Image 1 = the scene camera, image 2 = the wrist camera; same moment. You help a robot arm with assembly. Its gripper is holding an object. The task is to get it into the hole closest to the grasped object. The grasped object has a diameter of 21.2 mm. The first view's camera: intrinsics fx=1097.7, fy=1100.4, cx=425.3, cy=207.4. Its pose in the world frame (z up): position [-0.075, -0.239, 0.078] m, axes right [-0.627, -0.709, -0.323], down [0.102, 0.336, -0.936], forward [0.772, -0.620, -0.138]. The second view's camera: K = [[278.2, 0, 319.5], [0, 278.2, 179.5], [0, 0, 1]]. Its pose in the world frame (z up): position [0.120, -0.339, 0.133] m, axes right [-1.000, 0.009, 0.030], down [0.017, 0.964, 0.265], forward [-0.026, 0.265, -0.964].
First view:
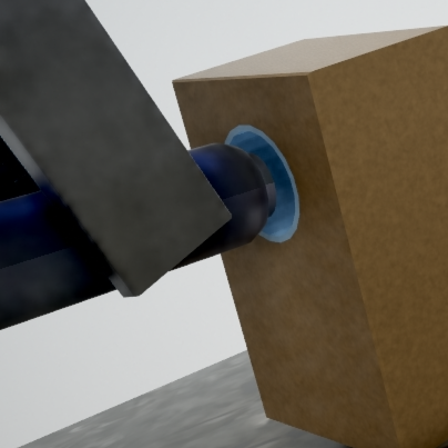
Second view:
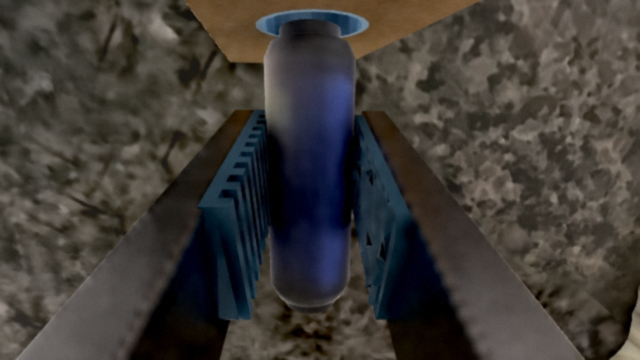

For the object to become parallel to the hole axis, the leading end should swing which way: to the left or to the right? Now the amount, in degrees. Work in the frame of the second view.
Left, 1°
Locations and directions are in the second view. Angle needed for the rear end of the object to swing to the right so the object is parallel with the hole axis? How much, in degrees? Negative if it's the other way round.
+1
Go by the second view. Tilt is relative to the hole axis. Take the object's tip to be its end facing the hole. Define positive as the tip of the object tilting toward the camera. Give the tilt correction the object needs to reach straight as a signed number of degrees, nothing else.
4
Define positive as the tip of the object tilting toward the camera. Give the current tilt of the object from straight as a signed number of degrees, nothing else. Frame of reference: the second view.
-4
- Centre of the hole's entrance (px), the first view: (260, 184)
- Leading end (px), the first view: (256, 185)
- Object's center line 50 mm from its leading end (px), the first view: (20, 259)
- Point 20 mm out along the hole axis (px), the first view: (177, 217)
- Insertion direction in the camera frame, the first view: [0.71, -0.34, 0.62]
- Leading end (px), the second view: (310, 30)
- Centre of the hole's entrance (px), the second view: (312, 27)
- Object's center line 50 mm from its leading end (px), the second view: (310, 236)
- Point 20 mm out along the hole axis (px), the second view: (313, 117)
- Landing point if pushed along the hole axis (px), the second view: (310, 27)
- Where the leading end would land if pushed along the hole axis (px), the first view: (258, 185)
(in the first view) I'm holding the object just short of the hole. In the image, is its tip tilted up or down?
Down
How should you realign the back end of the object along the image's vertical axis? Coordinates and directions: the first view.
Tilt it down
